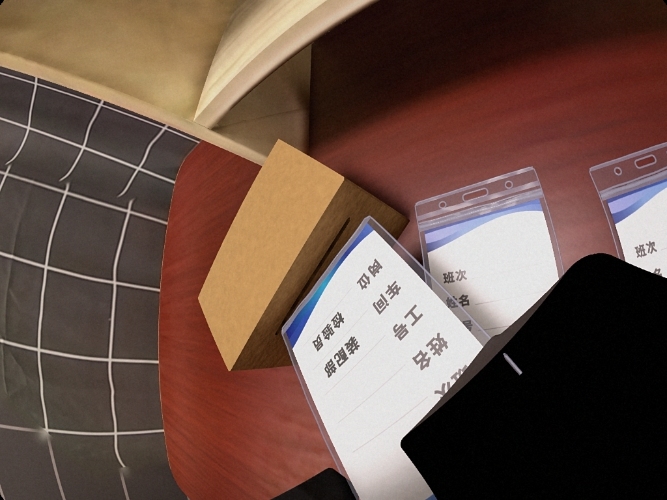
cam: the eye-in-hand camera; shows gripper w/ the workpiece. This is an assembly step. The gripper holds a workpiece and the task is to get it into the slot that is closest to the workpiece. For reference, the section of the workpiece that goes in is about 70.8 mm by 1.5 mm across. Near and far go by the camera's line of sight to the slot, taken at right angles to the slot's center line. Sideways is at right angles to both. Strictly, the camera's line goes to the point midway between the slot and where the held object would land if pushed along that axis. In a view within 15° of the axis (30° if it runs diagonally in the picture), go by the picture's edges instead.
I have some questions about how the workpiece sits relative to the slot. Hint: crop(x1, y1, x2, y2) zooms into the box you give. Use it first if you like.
crop(190, 80, 570, 460)
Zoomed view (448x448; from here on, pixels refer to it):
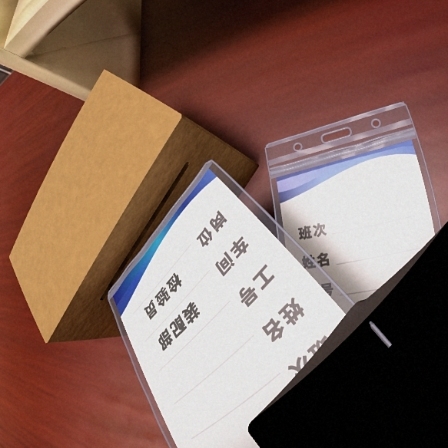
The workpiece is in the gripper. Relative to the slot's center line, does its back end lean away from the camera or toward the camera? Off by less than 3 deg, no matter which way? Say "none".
Toward
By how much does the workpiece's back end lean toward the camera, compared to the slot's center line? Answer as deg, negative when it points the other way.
9
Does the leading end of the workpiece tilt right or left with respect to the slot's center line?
Right
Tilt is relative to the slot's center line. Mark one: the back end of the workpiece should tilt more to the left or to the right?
right
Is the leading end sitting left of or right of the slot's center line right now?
Right
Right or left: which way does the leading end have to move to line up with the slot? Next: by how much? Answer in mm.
Left, 5.0 mm
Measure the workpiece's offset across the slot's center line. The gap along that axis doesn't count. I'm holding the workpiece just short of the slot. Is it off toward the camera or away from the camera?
It's off toward the camera.
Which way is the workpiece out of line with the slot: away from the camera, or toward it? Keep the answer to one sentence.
It is out of line toward the camera.
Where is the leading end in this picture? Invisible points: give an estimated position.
(153, 232)
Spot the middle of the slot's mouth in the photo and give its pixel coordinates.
(140, 237)
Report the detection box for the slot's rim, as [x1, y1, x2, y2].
[102, 162, 188, 300]
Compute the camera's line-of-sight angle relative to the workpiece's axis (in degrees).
45 deg
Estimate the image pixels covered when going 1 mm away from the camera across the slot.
1.5
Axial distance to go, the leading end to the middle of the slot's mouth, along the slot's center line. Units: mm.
7.5 mm
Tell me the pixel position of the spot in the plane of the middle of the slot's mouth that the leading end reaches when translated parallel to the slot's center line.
(142, 221)
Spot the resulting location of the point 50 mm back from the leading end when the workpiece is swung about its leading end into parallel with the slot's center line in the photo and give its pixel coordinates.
(244, 330)
